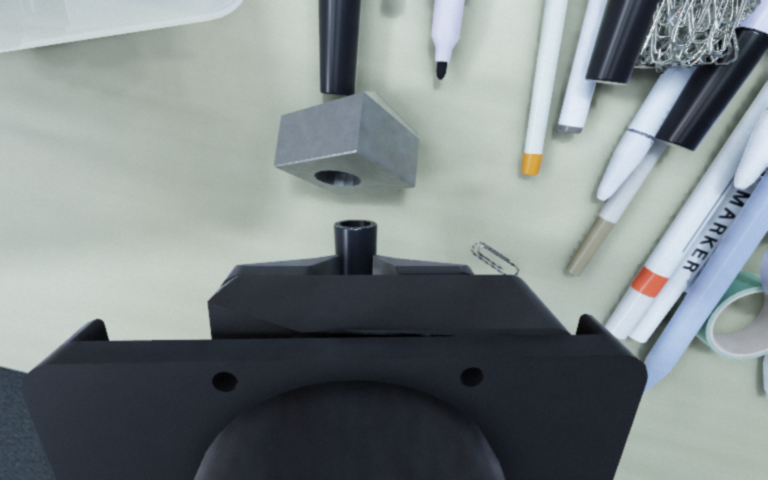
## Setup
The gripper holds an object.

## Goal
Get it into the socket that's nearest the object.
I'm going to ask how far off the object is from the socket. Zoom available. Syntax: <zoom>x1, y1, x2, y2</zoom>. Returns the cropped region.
<zoom>290, 150, 450, 310</zoom>
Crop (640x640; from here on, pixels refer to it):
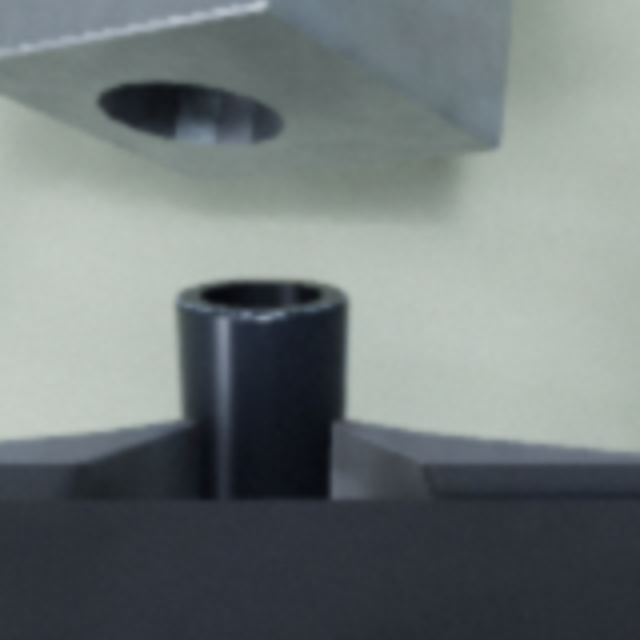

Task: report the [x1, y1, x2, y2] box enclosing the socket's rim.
[97, 82, 283, 144]

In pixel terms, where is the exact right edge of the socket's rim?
(286, 127)

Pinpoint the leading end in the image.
(261, 294)

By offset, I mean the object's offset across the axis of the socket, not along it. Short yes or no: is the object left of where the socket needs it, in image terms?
No

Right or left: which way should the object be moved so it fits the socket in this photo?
left

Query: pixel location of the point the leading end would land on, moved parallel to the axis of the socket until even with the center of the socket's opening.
(278, 138)

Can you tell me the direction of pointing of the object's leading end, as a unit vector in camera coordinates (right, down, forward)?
[0.00, -0.97, -0.25]

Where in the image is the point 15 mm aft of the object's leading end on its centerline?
(263, 432)

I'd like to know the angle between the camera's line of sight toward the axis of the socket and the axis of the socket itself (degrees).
72

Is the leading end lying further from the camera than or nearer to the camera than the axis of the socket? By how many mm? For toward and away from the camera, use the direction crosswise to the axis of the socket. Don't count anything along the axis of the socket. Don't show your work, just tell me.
4.0 mm further

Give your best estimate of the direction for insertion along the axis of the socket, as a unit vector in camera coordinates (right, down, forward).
[0.10, -0.98, 0.16]

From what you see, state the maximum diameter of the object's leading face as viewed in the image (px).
177

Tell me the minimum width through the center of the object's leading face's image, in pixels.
36

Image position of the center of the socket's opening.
(191, 115)

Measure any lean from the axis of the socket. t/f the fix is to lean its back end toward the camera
true
